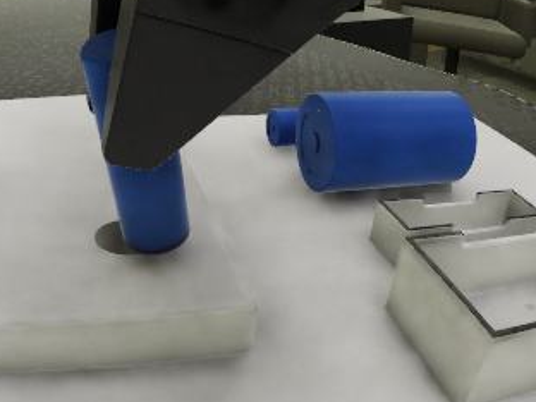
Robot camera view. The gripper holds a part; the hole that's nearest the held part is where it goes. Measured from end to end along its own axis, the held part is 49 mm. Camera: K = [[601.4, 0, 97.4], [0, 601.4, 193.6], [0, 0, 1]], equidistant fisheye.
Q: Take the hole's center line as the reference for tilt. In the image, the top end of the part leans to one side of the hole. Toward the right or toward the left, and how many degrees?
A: Toward the left, 9°
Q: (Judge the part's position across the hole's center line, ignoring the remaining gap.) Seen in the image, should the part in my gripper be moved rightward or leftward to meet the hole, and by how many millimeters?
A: Leftward, 7 mm
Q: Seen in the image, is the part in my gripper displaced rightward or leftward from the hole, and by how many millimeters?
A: Rightward, 7 mm
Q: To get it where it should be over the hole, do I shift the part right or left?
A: left
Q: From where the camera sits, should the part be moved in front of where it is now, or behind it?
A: behind
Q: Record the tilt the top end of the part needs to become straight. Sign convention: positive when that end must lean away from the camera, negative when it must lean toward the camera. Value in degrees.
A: 12°
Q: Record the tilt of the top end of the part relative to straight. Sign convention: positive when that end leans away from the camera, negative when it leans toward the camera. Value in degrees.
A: -12°
